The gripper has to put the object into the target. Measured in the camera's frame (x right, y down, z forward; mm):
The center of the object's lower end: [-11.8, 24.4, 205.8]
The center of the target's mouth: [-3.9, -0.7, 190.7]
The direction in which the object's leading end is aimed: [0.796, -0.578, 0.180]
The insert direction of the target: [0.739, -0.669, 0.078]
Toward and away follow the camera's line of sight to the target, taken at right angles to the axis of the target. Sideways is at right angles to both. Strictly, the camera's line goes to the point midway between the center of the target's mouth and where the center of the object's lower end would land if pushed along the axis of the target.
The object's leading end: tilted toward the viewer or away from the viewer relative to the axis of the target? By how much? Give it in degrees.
6° away

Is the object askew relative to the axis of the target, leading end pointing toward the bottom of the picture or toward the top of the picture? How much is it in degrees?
6° down

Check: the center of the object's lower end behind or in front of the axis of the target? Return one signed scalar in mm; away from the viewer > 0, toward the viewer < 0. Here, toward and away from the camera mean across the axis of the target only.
17.0

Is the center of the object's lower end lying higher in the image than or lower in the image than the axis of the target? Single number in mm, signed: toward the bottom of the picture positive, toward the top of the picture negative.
13.0
